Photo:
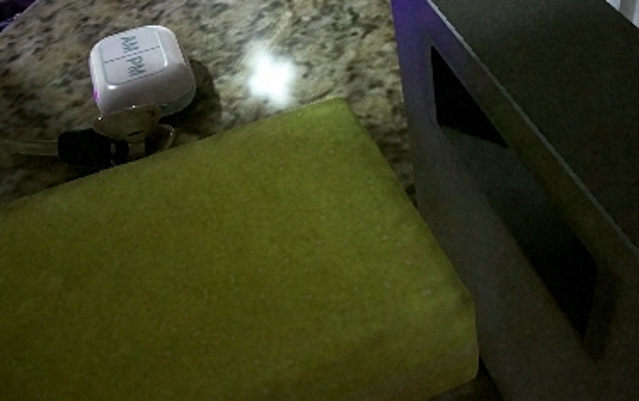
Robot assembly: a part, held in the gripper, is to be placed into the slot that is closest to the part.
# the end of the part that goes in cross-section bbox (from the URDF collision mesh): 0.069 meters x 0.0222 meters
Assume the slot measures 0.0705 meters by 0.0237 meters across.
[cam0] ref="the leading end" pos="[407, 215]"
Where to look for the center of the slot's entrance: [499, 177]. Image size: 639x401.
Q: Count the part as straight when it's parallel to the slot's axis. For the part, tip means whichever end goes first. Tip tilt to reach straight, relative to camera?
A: 2° toward the camera.

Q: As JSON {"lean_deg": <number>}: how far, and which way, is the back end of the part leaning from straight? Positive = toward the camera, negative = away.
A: {"lean_deg": 2}

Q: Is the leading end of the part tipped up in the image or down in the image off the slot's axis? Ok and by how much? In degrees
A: Up, 1°

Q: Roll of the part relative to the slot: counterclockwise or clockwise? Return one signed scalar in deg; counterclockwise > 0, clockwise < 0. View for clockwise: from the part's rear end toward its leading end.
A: +5

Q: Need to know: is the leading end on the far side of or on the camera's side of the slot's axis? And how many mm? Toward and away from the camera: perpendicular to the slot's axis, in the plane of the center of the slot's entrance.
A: Far side, 1.7 mm

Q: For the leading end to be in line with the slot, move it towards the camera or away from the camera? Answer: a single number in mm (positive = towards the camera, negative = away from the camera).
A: +1.7

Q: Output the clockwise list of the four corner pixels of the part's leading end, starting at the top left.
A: [343, 90], [481, 294], [486, 372], [360, 165]

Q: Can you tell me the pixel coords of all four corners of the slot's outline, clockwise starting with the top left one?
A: [429, 41], [600, 264], [584, 341], [436, 122]

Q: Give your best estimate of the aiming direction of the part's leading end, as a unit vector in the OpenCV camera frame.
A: [0.91, -0.35, 0.23]

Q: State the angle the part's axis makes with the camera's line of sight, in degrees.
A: 78°

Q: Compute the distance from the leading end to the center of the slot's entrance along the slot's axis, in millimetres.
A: 20.7 mm

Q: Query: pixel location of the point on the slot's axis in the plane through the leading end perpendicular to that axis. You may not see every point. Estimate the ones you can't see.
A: [407, 210]

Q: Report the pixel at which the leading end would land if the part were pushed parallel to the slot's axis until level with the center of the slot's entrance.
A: [498, 182]

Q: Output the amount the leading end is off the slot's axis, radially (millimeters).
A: 1.9 mm
